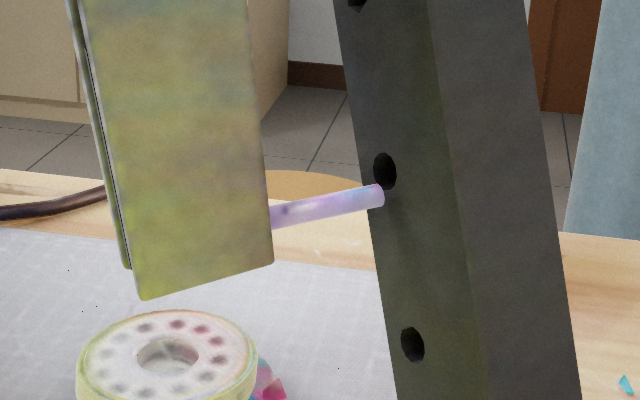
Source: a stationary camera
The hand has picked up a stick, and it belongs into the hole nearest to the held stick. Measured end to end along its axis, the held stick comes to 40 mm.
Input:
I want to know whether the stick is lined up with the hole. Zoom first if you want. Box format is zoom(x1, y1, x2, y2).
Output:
zoom(250, 80, 450, 280)
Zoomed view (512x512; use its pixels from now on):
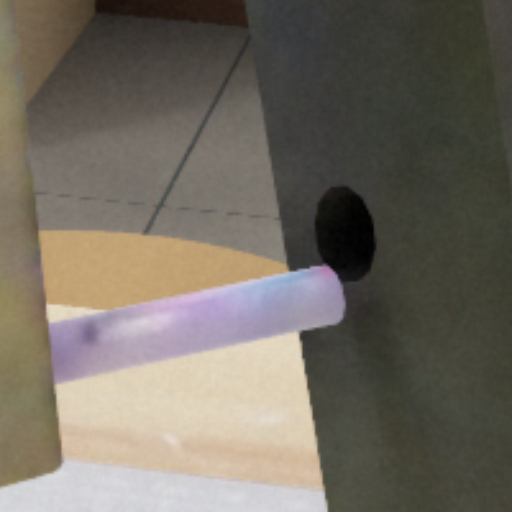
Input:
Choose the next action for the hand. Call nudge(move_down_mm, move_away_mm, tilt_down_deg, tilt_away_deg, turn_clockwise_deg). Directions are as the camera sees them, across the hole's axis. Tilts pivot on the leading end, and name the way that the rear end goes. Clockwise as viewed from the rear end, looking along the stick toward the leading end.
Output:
nudge(-5.0, 0.1, 0, -10, 0)
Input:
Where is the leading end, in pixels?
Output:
(331, 294)
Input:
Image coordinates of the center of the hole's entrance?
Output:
(344, 234)
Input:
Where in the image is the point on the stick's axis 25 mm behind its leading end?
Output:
(73, 350)
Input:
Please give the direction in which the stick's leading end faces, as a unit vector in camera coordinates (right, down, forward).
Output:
[0.92, -0.20, 0.34]
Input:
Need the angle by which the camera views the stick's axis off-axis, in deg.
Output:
67 deg
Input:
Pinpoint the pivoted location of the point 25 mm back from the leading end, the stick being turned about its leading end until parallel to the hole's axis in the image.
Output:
(92, 345)
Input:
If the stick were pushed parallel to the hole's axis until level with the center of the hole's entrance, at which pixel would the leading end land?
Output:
(356, 288)
